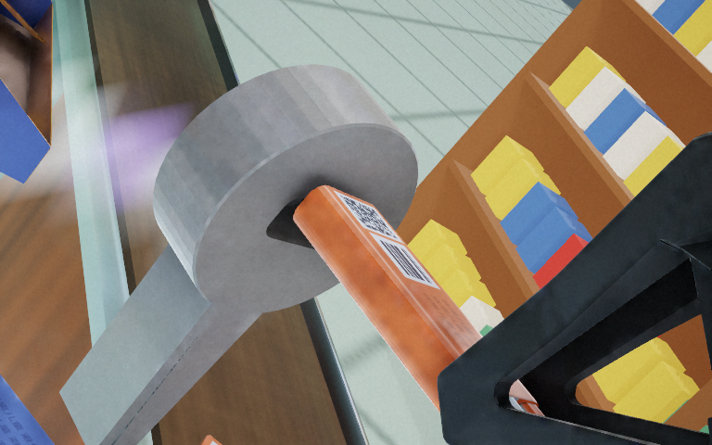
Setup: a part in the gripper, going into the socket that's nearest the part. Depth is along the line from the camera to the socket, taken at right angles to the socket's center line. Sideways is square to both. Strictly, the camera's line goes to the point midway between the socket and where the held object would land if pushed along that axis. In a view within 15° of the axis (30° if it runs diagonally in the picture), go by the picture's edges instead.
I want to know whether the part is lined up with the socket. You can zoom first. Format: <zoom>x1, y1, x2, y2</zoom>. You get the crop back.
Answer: <zoom>250, 90, 600, 440</zoom>
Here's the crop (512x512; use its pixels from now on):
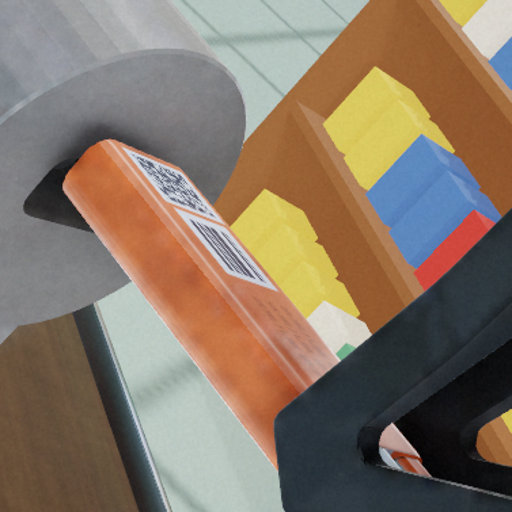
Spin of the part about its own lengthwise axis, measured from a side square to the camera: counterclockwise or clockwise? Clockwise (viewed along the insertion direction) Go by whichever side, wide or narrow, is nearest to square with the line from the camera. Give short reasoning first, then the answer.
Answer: Across its leading end, its midline runs from (99, 205) to (145, 151)
Square to the camera, that would run from (93, 201) to (151, 155)
So it's rolled about 18° counterclockwise
Answer: Counterclockwise
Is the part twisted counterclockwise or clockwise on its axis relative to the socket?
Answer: Clockwise
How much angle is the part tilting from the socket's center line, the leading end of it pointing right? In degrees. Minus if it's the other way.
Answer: -2
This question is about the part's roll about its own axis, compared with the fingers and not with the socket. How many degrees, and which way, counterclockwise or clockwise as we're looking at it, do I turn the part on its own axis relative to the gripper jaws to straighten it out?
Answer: 2 degrees counterclockwise
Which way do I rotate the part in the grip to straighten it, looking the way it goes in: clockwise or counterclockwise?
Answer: counterclockwise
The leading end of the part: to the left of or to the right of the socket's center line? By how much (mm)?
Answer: 6.4 mm right
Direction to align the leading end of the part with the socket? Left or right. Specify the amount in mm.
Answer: 6.4 mm left
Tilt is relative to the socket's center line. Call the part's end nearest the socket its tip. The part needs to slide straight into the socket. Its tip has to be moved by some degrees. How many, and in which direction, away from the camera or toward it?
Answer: 2 degrees, toward the camera.
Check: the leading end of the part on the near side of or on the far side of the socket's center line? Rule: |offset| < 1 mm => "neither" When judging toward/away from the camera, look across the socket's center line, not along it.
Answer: Near side
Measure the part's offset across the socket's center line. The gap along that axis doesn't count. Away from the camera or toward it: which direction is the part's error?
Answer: Toward the camera.
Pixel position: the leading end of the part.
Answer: (122, 178)
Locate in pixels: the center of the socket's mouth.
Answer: (89, 197)
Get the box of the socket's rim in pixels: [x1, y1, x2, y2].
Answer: [14, 153, 159, 237]
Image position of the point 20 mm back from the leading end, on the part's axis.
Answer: (187, 259)
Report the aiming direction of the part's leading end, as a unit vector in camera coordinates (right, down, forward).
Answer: [-0.52, -0.64, 0.57]
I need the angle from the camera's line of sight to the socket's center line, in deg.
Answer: 57
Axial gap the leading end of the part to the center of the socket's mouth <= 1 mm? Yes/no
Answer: No
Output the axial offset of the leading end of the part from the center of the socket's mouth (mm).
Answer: 5.4
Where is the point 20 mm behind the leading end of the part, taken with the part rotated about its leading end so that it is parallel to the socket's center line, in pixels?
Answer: (185, 263)
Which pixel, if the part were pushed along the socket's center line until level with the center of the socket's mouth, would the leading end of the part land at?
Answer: (106, 156)
